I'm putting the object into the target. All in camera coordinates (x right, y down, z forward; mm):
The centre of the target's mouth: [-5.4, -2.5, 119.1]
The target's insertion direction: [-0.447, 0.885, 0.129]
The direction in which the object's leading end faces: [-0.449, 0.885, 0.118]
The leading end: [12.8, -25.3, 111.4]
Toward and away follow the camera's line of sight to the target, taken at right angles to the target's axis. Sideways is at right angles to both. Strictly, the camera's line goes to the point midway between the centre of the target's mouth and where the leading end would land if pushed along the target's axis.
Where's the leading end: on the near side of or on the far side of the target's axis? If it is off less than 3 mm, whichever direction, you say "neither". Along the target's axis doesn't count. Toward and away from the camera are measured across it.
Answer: Near side

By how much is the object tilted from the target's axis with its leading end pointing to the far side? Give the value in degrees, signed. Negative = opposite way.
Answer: -1

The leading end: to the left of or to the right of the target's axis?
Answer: Right
